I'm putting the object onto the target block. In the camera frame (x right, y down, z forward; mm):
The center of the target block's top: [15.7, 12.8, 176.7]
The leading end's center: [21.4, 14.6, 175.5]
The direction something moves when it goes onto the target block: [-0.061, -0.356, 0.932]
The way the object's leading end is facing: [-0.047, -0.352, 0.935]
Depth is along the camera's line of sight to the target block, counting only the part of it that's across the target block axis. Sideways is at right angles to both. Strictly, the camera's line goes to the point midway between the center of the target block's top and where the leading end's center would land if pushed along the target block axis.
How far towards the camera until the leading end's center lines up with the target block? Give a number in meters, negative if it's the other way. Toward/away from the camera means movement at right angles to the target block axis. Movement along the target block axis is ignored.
0.0031

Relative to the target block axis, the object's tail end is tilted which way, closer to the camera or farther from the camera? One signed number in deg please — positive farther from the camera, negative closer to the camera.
-1

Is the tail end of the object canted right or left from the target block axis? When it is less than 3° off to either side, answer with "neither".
neither

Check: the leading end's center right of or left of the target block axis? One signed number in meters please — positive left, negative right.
-0.0048
